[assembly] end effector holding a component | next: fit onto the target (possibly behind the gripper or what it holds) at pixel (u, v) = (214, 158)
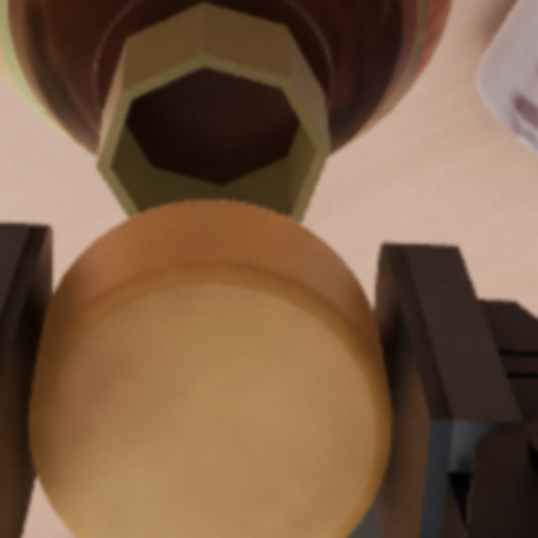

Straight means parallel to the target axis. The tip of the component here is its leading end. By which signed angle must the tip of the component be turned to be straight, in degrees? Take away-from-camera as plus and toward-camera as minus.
-12°
